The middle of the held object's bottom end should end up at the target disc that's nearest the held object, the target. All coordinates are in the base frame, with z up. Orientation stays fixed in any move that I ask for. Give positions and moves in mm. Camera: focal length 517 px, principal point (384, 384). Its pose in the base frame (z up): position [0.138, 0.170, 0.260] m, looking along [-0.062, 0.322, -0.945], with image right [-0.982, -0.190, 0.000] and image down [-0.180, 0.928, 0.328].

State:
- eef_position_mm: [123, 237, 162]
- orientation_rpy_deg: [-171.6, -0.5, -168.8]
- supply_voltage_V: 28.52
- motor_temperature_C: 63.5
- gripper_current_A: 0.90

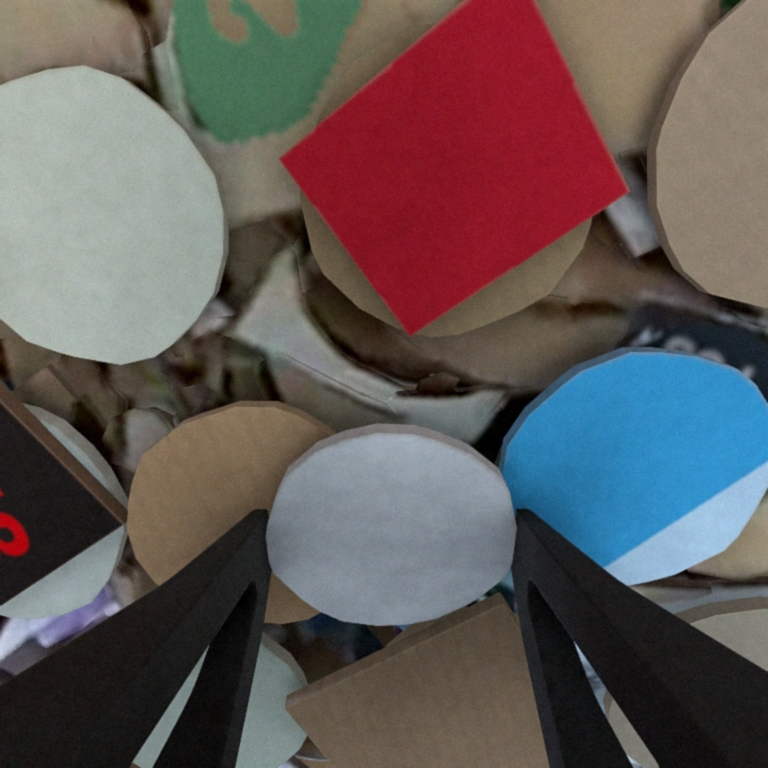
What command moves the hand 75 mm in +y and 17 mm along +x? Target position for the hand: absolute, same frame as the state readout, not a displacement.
[140, 312, 162]
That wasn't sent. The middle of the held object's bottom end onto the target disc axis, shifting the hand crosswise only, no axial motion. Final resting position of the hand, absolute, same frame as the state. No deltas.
[154, 244, 162]
